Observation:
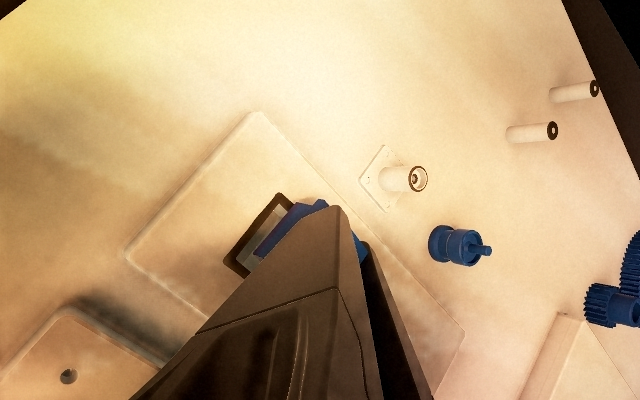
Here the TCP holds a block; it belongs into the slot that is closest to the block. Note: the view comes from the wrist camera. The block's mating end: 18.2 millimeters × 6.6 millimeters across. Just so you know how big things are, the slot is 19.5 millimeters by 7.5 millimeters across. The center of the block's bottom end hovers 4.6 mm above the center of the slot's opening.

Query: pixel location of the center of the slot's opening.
(267, 238)

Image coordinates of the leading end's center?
(282, 235)

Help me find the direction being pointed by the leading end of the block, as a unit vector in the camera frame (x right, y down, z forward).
[-0.62, -0.12, 0.78]

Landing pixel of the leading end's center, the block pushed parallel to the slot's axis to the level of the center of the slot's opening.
(274, 233)

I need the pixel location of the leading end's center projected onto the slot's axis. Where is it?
(274, 240)

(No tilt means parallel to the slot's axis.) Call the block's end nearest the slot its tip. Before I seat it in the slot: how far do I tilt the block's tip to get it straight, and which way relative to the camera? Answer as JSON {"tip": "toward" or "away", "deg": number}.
{"tip": "away", "deg": 7}

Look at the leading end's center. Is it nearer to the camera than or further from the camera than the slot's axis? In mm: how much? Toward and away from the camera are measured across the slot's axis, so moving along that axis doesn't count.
1.8 mm further

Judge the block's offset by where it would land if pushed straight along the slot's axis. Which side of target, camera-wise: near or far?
Far.

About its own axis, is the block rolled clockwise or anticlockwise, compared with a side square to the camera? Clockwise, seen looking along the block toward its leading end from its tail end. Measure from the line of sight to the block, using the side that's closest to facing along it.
clockwise

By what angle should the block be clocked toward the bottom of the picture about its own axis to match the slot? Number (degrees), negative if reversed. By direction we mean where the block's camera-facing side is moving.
3

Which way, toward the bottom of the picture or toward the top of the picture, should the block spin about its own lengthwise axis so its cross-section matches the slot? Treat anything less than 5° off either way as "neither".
neither

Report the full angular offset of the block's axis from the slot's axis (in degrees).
7
